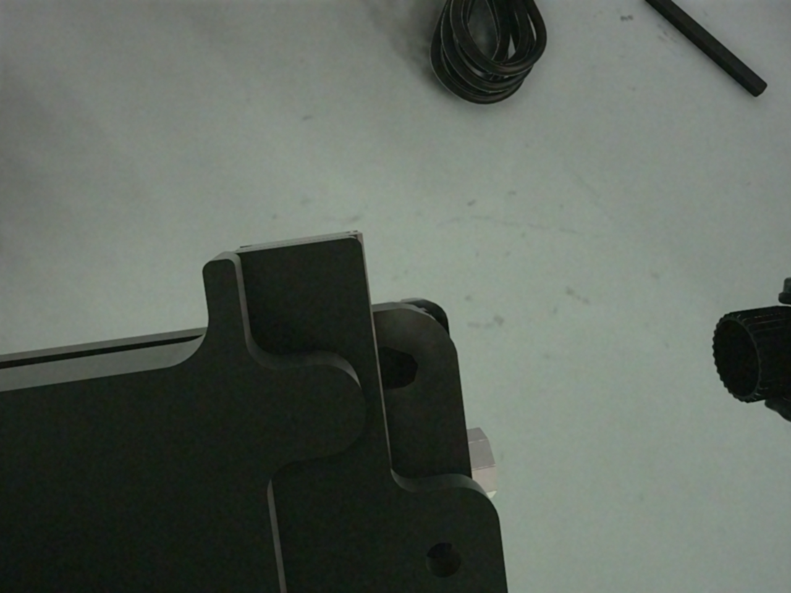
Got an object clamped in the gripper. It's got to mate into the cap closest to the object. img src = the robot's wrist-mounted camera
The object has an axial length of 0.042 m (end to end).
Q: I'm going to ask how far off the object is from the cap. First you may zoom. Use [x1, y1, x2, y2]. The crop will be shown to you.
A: [401, 203, 791, 593]
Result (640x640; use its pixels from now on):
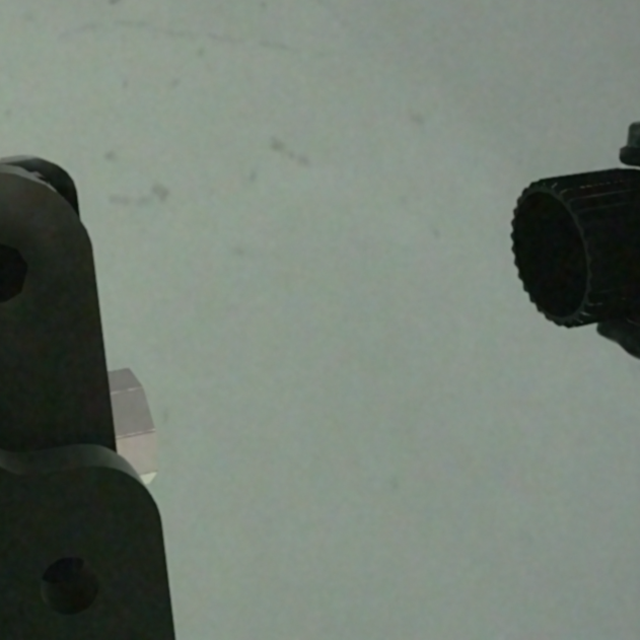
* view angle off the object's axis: 75.5°
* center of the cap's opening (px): [549, 254]
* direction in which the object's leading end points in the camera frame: [0.97, -0.16, 0.19]
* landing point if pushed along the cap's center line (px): [535, 348]
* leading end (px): [139, 425]
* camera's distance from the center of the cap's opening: 17.1 cm
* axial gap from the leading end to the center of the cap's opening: 45.4 mm
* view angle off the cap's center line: 59.6°
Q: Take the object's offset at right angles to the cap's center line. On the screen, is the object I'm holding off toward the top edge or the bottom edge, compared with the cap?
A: bottom
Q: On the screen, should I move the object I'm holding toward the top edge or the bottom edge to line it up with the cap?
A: top
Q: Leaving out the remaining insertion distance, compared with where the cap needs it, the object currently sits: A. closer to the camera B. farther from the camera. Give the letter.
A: B
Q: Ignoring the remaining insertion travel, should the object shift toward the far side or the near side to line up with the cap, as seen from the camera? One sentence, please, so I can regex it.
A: It should shift toward the near side.
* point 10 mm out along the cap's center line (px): [463, 270]
